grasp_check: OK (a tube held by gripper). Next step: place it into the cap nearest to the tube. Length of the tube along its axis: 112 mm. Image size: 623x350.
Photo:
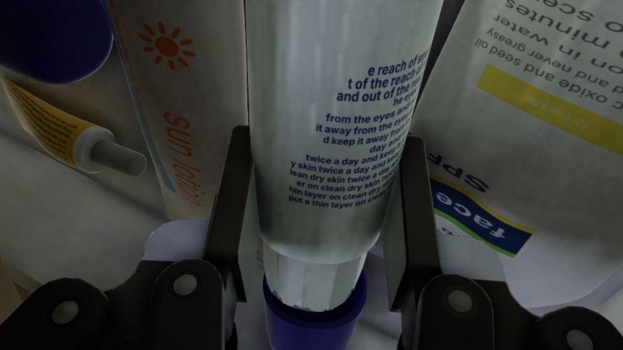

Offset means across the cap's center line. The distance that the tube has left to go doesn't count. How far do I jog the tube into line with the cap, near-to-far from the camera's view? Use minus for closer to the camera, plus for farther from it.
+1.9 mm
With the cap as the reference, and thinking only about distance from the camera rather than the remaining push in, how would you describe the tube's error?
Closer to the camera than the target
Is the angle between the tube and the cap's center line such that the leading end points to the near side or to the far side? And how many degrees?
6.1 degrees to the far side
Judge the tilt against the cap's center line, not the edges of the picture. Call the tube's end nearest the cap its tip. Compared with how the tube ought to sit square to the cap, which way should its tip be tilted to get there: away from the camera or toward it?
Toward it
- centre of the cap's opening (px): (315, 279)
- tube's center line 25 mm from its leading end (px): (318, 218)
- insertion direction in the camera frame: [-0.09, 0.78, 0.62]
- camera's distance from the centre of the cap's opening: 15.0 cm
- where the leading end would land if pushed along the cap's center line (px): (310, 283)
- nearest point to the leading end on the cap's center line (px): (317, 264)
